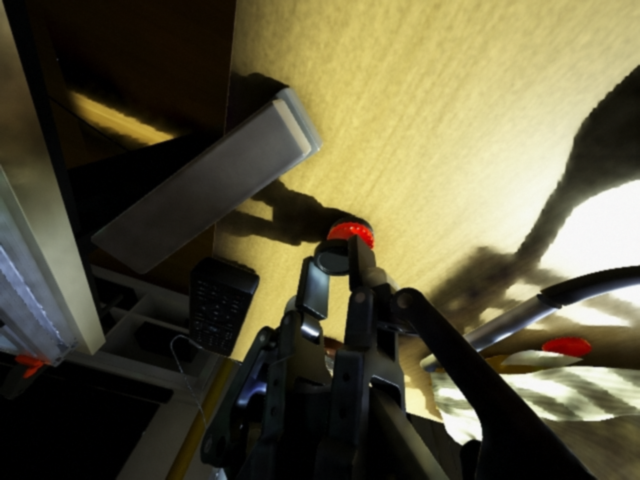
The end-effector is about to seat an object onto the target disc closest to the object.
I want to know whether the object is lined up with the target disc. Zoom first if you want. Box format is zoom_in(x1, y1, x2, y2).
zoom_in(290, 170, 410, 290)
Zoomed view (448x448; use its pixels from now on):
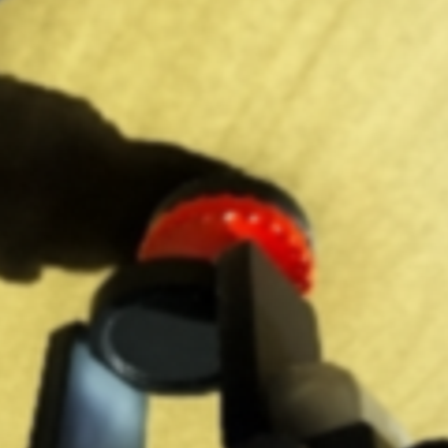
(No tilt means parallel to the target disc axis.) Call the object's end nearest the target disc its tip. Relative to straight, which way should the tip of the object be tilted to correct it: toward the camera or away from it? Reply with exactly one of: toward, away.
away
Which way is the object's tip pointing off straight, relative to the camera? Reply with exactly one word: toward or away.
toward
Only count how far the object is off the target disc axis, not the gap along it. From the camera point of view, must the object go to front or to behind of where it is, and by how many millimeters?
To front, 3 mm
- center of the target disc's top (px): (223, 284)
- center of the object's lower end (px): (177, 316)
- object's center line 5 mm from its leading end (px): (177, 338)
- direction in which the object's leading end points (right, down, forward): [0.07, -0.71, 0.70]
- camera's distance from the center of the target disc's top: 13.7 cm
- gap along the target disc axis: 6 mm
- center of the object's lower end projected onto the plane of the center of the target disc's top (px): (179, 295)
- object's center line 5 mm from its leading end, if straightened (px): (175, 335)
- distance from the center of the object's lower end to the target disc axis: 9 mm
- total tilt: 9°
